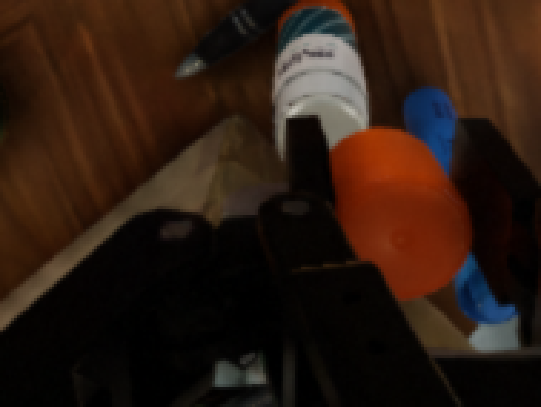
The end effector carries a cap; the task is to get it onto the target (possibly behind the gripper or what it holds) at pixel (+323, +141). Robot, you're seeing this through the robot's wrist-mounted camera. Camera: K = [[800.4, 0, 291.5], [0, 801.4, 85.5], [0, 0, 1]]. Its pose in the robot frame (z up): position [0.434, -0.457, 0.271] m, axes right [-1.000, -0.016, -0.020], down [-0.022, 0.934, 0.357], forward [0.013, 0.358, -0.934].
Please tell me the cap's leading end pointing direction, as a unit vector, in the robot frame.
[0.07, 0.08, -0.99]
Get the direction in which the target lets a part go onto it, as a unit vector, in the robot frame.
[0.00, 0.00, -1.00]
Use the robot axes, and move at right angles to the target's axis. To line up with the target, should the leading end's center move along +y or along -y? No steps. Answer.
+y
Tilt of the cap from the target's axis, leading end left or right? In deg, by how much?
5° left
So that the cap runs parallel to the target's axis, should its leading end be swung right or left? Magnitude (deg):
5° right
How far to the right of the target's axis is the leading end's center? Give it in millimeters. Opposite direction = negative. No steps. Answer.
+11.7
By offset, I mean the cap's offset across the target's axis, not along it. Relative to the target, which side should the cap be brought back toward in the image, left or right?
Left
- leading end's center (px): [378, 186]
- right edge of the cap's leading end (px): [441, 178]
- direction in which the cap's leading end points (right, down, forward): [-0.05, -0.28, 0.96]
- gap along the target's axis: 29.2 mm
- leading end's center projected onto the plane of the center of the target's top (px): [369, 131]
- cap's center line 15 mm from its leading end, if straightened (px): [384, 221]
